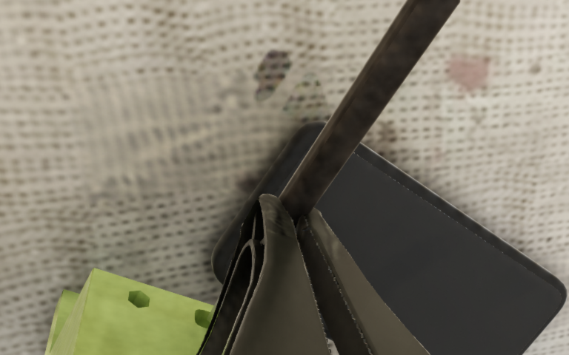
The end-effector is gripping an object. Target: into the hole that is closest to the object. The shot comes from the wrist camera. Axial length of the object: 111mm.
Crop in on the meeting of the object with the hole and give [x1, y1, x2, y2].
[170, 255, 270, 355]
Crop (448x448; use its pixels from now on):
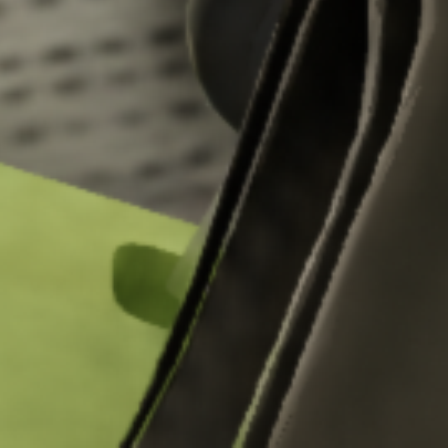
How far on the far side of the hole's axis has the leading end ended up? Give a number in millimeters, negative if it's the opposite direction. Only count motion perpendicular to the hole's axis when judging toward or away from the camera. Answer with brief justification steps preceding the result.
Leading end at [206, 293], hole at [171, 290]
Gap along the axis ≈ 3.2 mm
Pushed straight in, it lands at [183, 327]
Its miss has a component of 23.0 px nearer to the camera
Scale that way ≈ 10.22 px/mm
Offset = 23.0 / 10.22 = 2.3 mm
Answer: -2.3
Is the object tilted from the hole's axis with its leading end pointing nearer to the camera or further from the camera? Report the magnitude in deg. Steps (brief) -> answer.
Leading end at [206, 293]
10 mm back along its center line: [264, 207]
If it were straight, that would be at [276, 187]
The difference has a component of 21.0 px nearer to the camera
At about 9.89 px/mm, that's 21.0 / 9.89 = 2.1 mm
Its tail end leans asin(2.1 / 10) = 12° that way, so its leading end points further from the camera
Answer: further, 12 degrees
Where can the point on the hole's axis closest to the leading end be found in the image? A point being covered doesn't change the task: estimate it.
[192, 257]
